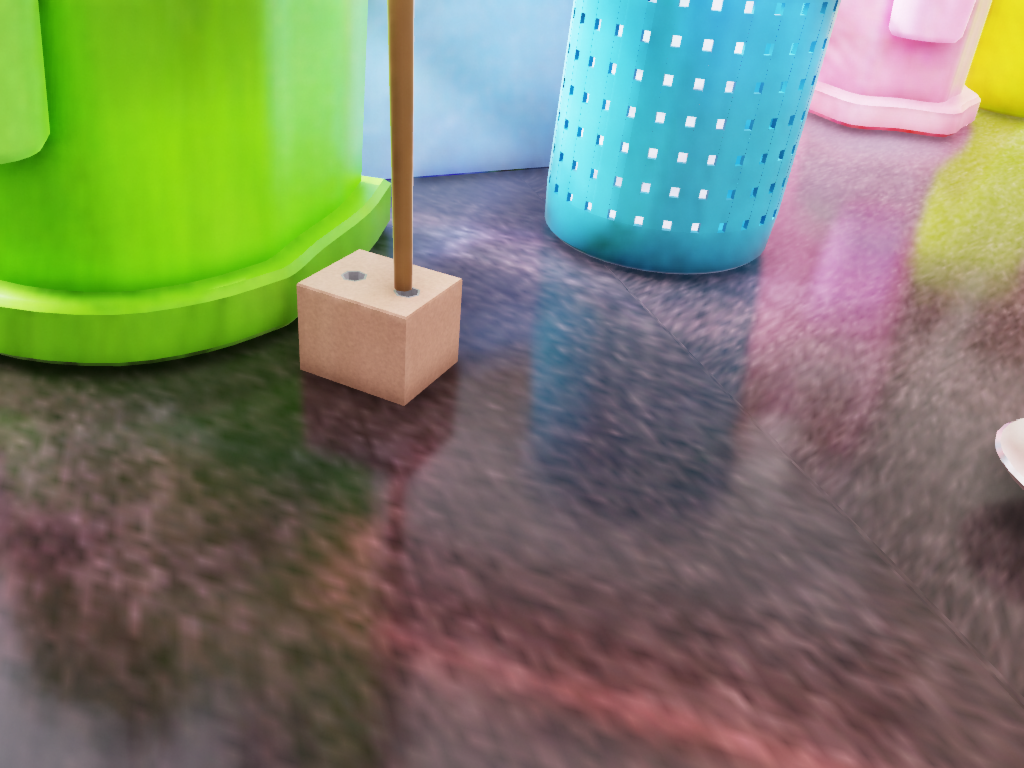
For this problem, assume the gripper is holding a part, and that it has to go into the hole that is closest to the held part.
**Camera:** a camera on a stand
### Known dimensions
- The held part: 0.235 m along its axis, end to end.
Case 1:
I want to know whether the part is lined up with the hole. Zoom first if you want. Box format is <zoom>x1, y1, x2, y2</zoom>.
<zoom>330, 170, 470, 310</zoom>
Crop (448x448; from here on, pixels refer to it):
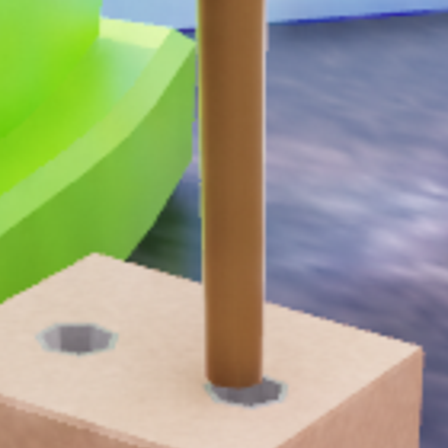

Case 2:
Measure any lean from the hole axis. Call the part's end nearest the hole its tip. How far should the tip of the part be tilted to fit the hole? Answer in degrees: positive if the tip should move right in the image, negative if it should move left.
-2°

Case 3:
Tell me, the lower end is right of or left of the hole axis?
left

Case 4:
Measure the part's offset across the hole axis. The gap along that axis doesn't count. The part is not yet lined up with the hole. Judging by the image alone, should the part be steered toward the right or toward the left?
Toward the right

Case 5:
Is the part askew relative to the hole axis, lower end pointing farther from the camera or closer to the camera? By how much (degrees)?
closer, 4 deg

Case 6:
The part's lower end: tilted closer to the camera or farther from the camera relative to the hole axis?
closer
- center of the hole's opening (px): [246, 389]
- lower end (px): [235, 377]
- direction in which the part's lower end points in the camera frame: [-0.05, 0.89, 0.46]
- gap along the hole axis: 0 mm
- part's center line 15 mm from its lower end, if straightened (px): [239, 193]
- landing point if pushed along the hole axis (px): [235, 382]
